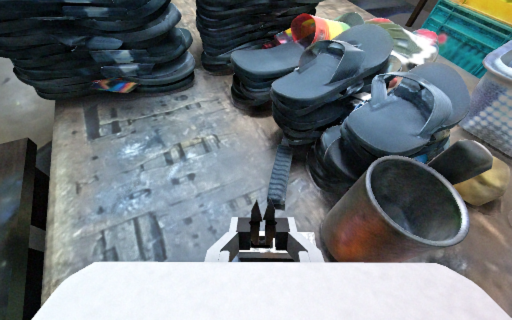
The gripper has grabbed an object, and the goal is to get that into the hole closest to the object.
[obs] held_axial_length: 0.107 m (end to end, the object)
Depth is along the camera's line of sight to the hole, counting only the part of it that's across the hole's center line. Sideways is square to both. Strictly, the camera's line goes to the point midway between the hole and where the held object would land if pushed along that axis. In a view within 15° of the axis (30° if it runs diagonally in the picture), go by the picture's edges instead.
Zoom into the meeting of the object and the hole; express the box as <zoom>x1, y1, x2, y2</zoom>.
<zoom>220, 180, 320, 280</zoom>
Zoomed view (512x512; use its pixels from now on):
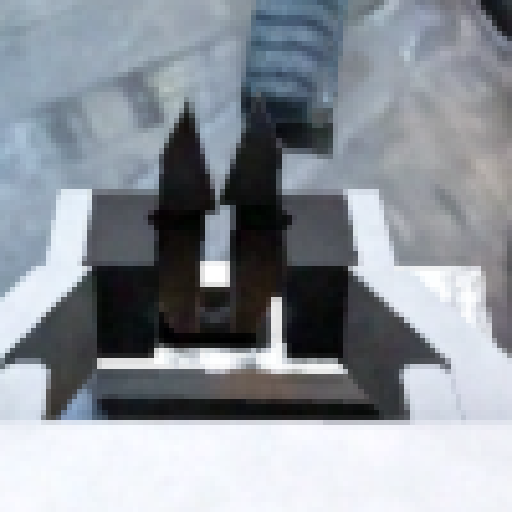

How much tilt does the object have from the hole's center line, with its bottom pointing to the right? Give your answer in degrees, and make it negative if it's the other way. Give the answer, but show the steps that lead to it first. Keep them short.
Bottom at (213, 324)
50 mm back along its center line: (216, 246)
If it were straight, that would be at (242, 244)
The difference has a component of 24.0 px to the left
At about 6.24 px/mm, that's 24.0 / 6.24 = 3.8 mm
Its rear end leans asin(3.8 / 50) = 4° that way, so its bottom points to the right
=> 4

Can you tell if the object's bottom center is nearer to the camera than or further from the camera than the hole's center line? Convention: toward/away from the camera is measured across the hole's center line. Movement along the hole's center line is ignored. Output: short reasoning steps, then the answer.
Bottom at (213, 324), hole at (214, 316)
Gap along the axis ≈ 2.9 mm
Pushed straight in, it lands at (212, 328)
Its miss has a component of 11.3 px nearer to the camera
Scale that way ≈ 5.05 px/mm
Offset = 11.3 / 5.05 = 2.2 mm
=> Nearer

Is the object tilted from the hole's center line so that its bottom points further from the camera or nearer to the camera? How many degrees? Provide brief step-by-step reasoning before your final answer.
If it were straight, the object would be seen about 15° from end-on
It's seen about 14° from end-on
Its rear end leans 15 - 14 = 1° nearer to the camera, so its bottom points further from the camera
=> 1° further
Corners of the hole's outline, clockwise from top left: (159, 284), (268, 287), (270, 349), (157, 347)
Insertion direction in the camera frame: [-0.07, 0.58, 0.81]
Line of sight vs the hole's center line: 15°
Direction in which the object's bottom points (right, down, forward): [0.01, 0.58, 0.82]
